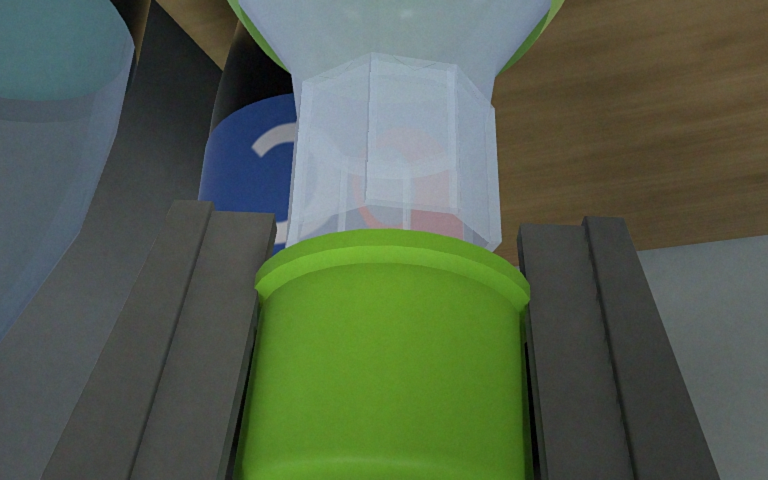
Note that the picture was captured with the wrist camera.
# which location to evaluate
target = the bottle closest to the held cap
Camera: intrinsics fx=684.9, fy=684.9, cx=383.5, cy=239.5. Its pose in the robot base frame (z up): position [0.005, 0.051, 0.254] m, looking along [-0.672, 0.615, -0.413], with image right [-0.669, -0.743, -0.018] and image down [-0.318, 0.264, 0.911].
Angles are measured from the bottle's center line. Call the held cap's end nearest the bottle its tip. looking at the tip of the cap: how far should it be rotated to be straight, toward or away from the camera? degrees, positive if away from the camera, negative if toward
-9.5°

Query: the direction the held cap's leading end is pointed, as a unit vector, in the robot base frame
[-0.14, 0.09, -0.99]

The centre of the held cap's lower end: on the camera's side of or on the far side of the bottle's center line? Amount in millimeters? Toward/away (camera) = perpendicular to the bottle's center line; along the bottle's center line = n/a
camera's side, 0.5 mm

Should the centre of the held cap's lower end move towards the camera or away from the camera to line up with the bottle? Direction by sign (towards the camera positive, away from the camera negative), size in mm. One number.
-0.5

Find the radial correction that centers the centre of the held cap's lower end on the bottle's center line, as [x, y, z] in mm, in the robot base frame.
[-0.2, 0.5, 0.0]

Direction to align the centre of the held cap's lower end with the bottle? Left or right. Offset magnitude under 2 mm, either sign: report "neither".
neither

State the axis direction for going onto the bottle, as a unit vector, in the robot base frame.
[0.00, 0.00, -1.00]

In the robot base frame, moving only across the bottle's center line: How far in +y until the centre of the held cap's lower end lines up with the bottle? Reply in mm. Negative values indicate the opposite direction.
0.5

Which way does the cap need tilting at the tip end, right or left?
Left

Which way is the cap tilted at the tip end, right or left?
Right

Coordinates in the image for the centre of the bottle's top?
(390, 249)

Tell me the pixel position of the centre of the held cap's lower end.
(391, 308)

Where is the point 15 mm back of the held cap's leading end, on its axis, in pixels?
(385, 434)

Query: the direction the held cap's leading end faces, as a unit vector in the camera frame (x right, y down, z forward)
[0.05, -0.83, 0.56]

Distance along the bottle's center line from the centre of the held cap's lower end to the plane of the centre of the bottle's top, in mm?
7.8 mm

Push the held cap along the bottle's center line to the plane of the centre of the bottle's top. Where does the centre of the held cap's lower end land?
(392, 247)
